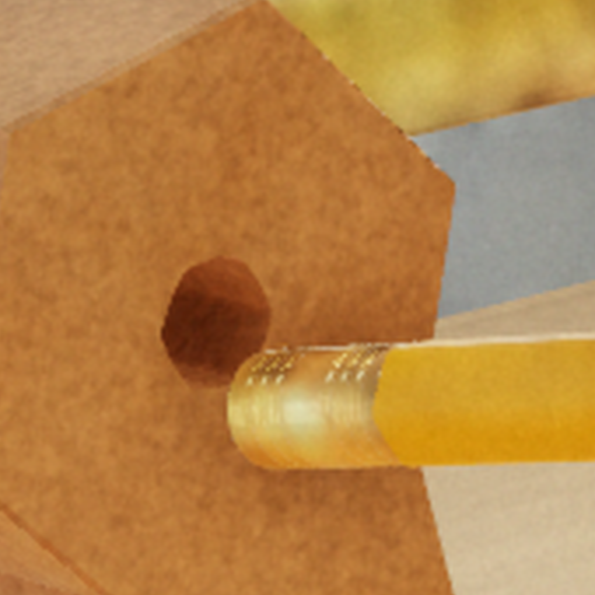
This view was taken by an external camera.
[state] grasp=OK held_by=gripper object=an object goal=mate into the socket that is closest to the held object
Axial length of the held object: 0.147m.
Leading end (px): [271, 407]
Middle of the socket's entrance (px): [216, 323]
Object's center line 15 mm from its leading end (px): [438, 400]
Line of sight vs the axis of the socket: 38 degrees
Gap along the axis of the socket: 11 mm
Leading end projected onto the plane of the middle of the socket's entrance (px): [165, 380]
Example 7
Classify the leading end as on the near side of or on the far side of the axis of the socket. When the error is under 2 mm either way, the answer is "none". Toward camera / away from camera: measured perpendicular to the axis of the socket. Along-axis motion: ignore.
Near side
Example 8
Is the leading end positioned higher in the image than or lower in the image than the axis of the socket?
Lower
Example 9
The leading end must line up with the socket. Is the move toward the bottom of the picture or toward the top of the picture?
Up
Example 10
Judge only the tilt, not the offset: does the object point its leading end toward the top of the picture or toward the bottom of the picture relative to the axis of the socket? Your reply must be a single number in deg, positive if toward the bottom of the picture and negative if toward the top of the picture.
11
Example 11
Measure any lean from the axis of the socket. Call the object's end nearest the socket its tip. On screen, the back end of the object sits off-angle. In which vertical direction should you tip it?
Down
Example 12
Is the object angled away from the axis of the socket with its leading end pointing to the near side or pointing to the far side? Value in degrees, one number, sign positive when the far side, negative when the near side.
-1
